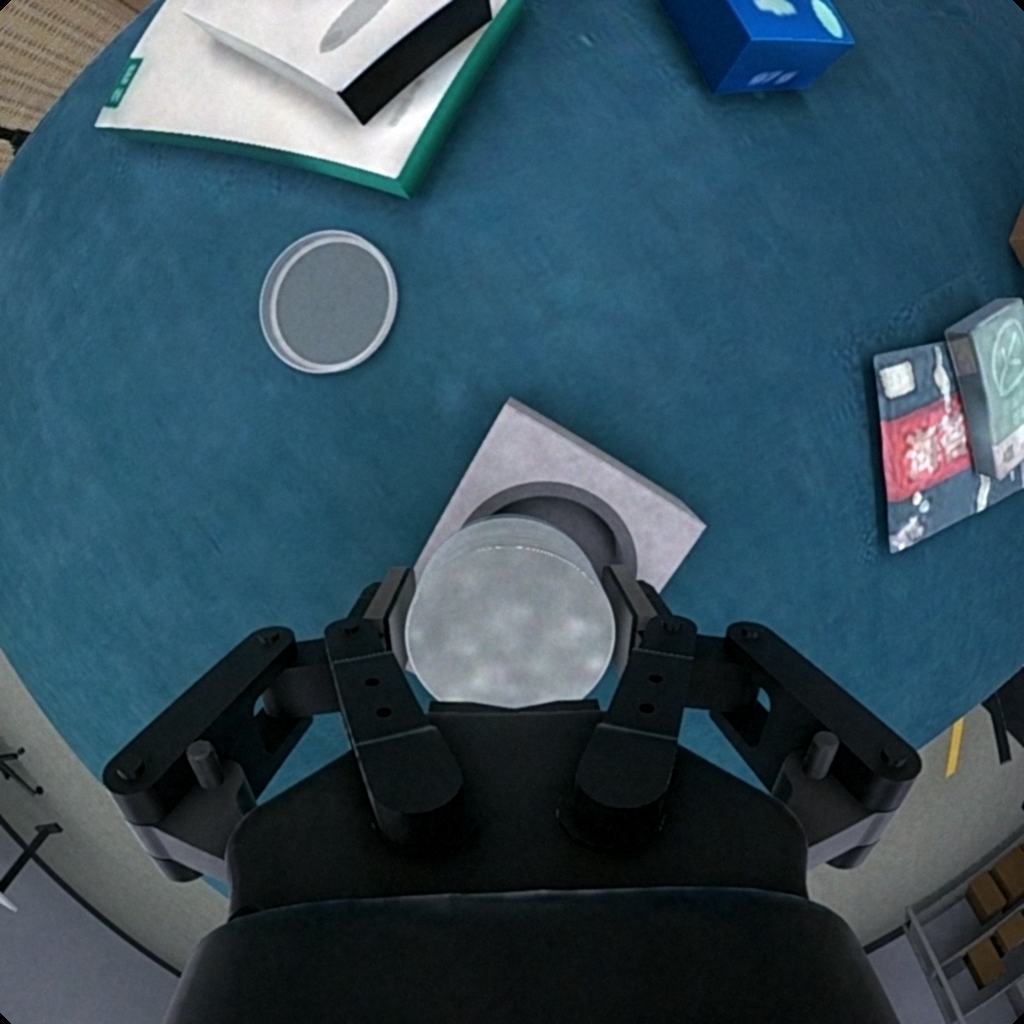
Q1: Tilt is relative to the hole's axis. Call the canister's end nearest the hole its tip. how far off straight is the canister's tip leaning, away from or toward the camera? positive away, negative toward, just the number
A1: +2°

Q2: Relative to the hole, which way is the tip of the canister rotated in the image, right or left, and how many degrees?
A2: Left, 4 degrees

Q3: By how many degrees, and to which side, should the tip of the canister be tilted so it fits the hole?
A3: 4° to the right

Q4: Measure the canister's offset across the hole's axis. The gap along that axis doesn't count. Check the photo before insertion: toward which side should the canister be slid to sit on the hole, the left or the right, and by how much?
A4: The right, 11.8 mm

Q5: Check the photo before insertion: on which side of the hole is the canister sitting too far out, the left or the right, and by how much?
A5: The left, 11.8 mm
